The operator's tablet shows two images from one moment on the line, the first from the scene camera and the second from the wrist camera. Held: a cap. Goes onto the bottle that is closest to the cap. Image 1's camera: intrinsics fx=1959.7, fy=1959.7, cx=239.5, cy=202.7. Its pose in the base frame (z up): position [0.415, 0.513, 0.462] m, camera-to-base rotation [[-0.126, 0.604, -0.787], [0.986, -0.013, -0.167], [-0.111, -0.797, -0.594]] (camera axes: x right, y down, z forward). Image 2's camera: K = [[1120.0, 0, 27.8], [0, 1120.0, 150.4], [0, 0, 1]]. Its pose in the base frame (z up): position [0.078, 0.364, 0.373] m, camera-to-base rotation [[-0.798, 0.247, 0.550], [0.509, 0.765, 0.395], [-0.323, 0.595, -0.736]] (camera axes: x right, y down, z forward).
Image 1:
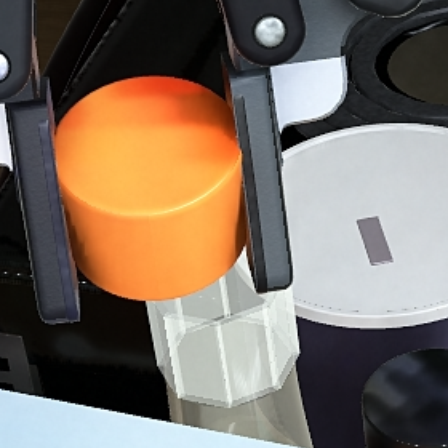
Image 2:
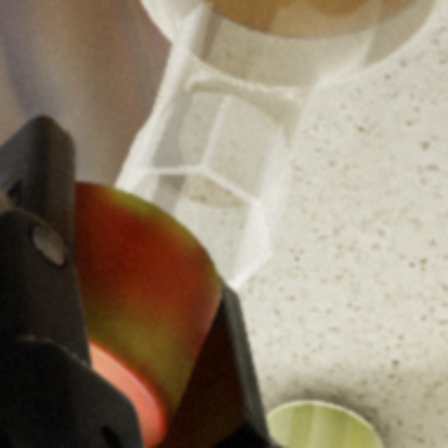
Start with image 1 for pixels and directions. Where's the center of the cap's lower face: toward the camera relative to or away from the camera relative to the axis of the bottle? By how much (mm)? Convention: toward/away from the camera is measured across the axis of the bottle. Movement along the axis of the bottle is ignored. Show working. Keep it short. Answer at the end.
Image 1: leading end at [158, 233], bottle at [216, 278]
Image 2: leading end at [119, 255], bottle at [188, 229]
Let g be the gap along the axis, d the offset away from image 1's camera, and s the offset to the right in image 1
s ≈ -8.5 mm
In image 1 it looks 9.1 mm out along the axis: 0.78 g + 0.62 d + 0.01 s = 9.1
In image 2 it looks 6.5 mm out along the axis: 0.68 g - 0.6 d + 0.42 s = 6.5
Solving: g = 13.2 mm, d = -1.8 mm
Answer: Toward, 1.8 mm
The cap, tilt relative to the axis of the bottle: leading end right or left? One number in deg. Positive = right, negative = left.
-2
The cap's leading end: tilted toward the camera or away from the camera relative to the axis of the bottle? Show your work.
If it were straight, the cap would be seen about 53° from end-on
It's seen about 41° from end-on
Its back end leans 53 - 41 = 12° toward the camera, so its leading end points away from the camera
Answer: Away
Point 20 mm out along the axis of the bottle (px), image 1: [202, 186]
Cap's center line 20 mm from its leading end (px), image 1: [147, 153]
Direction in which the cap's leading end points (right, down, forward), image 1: [0.06, 0.66, 0.75]
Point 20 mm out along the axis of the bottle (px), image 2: [156, 324]
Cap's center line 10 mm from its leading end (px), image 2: [90, 310]
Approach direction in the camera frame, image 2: [0.32, -0.60, 0.74]
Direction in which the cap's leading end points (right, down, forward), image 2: [0.43, -0.69, 0.58]
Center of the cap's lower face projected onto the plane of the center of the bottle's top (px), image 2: [142, 196]
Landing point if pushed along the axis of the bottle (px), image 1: [168, 293]
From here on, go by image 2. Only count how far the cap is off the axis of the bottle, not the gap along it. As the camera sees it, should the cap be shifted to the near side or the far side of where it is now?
the far side
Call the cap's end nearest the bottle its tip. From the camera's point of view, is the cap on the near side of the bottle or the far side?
The near side.
